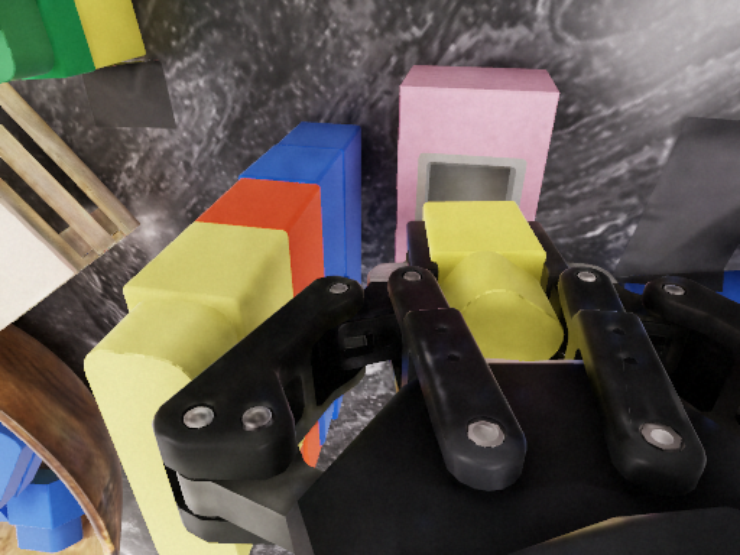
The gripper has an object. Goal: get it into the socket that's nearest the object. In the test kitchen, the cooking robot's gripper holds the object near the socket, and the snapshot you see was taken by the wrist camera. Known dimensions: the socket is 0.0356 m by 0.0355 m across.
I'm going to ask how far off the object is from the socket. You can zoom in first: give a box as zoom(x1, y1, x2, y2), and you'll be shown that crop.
zoom(290, 110, 570, 390)
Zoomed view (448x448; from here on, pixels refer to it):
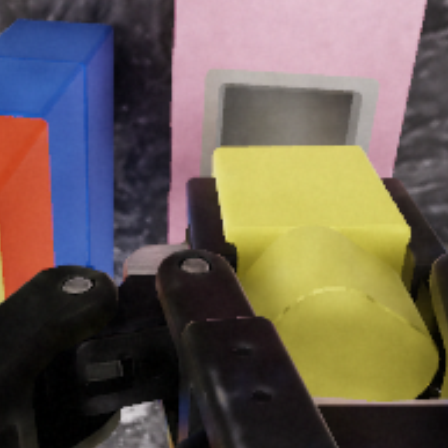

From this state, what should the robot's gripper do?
Swing the object's rear end 9° left, pivoting on its leading end. Shift the object 1.9 mm farther from the camera. Then slide it straight in.

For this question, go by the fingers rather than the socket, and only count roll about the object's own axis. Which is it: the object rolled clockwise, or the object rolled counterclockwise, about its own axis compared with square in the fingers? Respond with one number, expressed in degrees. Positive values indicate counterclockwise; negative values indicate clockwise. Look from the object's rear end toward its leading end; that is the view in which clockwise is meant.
1
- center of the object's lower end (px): (282, 212)
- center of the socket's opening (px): (282, 152)
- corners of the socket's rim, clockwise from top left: (219, 82), (363, 91), (342, 217), (211, 205)
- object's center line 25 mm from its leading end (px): (300, 269)
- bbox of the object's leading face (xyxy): [209, 144, 363, 274]
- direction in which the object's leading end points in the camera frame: [0.03, -0.50, 0.86]
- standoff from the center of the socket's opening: 37.3 mm
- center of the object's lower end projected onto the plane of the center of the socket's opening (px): (286, 145)
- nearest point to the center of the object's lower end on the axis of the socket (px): (278, 220)
